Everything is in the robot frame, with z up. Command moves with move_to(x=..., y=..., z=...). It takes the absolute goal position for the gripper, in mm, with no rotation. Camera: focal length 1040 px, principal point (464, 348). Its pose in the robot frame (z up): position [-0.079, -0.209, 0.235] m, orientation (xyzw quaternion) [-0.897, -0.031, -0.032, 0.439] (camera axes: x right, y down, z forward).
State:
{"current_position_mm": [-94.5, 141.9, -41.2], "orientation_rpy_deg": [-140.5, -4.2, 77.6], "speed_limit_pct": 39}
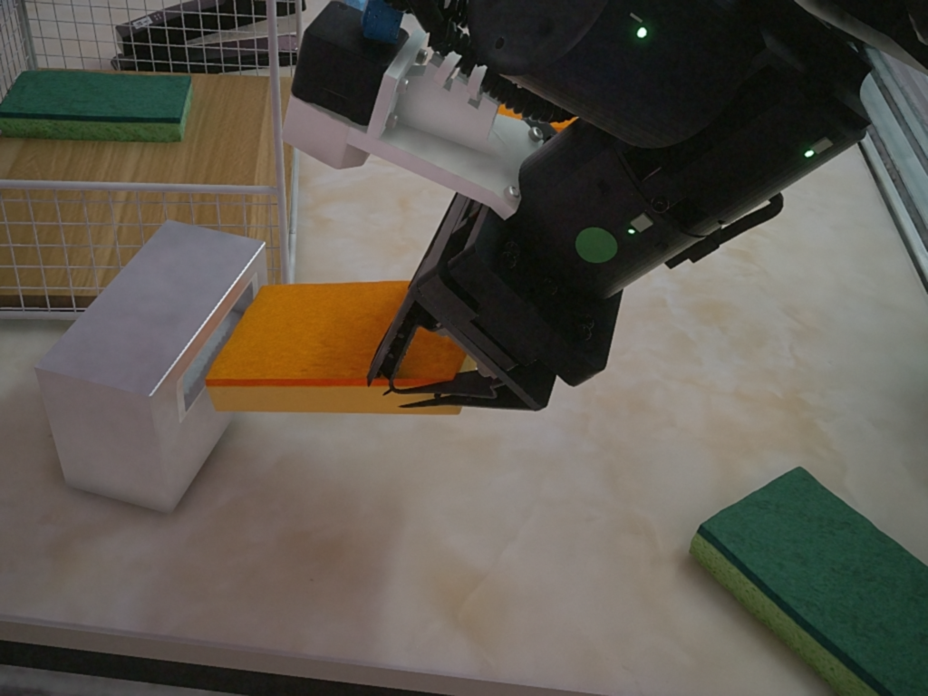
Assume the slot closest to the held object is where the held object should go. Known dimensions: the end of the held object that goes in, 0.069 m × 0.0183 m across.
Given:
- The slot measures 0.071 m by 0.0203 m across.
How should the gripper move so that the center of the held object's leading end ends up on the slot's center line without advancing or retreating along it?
move_to(x=-95.6, y=137.4, z=-38.5)
